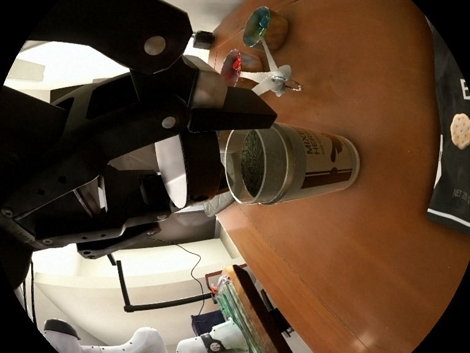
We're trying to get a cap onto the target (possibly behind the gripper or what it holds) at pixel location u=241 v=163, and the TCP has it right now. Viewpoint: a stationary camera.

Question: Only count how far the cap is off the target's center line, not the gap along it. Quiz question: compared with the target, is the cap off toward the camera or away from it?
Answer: Away from it

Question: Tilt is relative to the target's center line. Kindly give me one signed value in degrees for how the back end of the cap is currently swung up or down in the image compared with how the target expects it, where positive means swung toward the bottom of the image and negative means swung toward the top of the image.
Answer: +10°

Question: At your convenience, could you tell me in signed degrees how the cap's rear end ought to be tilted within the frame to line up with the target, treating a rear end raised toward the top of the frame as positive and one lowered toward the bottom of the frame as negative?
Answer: +10°

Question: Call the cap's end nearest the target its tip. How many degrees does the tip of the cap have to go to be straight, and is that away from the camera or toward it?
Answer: 11°, toward the camera

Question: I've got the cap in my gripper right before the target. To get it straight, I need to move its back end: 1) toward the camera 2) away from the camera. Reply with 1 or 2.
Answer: 2

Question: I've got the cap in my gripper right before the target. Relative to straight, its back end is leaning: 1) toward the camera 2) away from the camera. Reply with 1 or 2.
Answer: 1

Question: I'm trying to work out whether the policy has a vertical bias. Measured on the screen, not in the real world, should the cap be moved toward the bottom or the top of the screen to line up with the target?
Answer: Bottom

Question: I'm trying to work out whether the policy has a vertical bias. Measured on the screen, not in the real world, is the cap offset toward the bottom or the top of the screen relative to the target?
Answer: Top
